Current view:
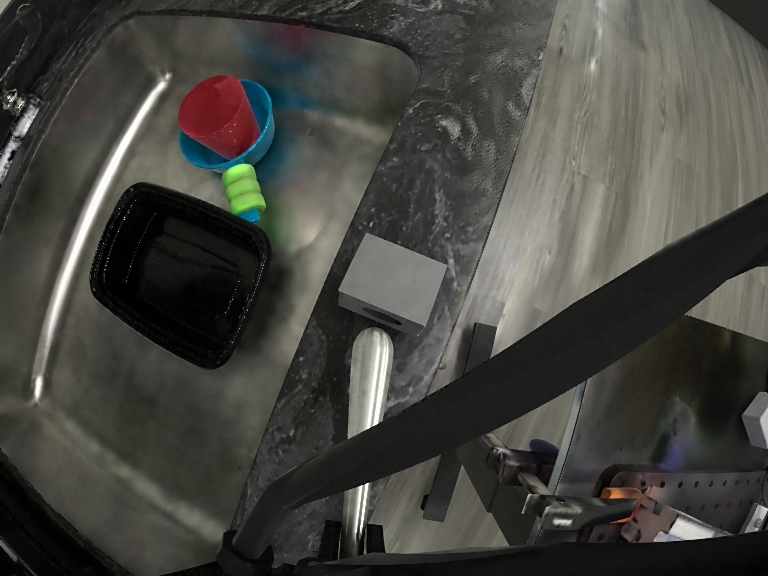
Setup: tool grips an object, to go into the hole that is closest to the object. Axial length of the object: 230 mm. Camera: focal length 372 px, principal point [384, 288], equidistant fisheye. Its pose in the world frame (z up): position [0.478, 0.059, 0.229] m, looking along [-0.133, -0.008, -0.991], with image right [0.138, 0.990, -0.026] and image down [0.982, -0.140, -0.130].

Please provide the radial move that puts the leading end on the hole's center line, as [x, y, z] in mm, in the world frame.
[0.8, 0.2, -2.1]

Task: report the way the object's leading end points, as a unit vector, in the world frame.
[-0.89, 0.20, -0.41]

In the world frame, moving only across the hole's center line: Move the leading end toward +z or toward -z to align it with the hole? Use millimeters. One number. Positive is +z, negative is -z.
-2.1

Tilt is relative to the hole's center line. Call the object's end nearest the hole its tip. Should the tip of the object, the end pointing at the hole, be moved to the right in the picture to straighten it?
Yes

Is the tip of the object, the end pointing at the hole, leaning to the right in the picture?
No

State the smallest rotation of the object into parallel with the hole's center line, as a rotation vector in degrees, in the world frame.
[8, 5, -15]

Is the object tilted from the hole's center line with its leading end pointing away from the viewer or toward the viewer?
Away

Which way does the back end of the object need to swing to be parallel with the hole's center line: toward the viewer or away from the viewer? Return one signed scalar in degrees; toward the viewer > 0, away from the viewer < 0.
-10

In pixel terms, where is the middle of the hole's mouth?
[381, 316]

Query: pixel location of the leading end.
[375, 327]

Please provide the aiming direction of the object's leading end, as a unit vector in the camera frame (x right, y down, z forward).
[0.09, -0.85, 0.52]

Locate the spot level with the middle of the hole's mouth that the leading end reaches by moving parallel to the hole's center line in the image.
[381, 314]

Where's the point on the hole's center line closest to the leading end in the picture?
[376, 329]

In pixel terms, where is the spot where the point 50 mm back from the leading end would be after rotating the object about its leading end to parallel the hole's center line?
[337, 419]
